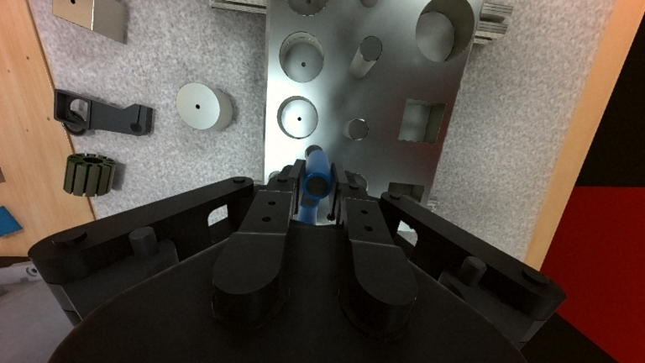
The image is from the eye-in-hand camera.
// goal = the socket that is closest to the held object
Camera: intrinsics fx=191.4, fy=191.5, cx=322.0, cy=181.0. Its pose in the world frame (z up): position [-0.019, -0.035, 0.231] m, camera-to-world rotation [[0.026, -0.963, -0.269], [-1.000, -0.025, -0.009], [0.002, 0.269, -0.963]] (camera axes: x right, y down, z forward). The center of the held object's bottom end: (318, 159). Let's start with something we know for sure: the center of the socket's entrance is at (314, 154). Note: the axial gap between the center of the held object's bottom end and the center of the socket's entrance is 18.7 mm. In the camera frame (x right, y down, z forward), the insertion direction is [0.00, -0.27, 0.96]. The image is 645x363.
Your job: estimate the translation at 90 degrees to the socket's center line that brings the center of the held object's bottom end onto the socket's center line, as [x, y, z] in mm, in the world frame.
[1.9, 4.3, 0.0]
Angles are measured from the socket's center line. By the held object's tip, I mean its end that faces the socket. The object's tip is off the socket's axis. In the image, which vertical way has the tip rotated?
Up
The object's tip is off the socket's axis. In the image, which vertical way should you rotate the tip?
Down
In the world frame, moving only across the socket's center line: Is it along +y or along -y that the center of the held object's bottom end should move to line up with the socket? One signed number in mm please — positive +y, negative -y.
4.3
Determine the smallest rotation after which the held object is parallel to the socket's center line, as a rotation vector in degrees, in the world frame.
[-1, 6, 0]
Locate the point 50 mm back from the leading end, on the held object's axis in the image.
(317, 178)
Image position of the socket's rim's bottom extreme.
(314, 163)
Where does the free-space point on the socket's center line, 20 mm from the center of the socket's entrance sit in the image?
(313, 157)
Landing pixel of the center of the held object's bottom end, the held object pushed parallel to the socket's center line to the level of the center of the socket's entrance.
(318, 156)
